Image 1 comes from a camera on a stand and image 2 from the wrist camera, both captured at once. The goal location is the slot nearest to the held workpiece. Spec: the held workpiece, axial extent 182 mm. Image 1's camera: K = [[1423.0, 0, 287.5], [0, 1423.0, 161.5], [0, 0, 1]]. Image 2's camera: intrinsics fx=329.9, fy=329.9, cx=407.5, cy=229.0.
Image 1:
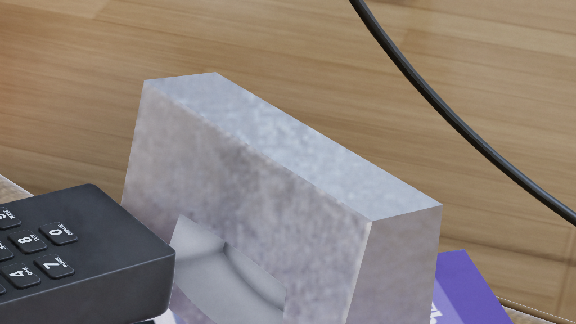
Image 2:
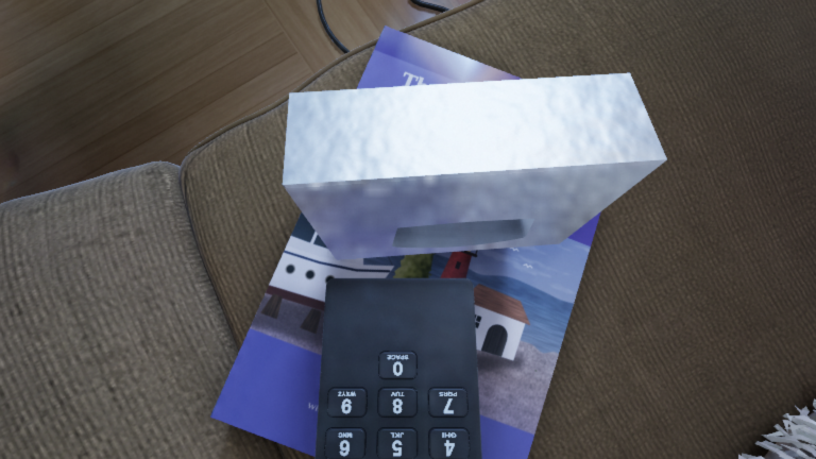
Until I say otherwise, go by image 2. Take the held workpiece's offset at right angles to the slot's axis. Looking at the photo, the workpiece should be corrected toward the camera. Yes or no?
No
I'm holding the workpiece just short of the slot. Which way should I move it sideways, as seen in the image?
Right.
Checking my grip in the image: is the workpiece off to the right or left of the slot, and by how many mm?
Left, 21.9 mm
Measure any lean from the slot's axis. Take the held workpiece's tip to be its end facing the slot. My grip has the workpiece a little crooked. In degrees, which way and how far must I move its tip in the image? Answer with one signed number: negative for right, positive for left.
5°
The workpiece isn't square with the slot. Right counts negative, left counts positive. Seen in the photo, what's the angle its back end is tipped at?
5°
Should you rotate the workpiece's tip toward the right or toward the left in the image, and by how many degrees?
Toward the left, 5°
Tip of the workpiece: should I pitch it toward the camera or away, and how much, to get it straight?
Away, 5°
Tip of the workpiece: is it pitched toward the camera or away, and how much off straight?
Toward, 5°
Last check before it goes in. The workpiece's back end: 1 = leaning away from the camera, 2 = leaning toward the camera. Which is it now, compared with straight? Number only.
1
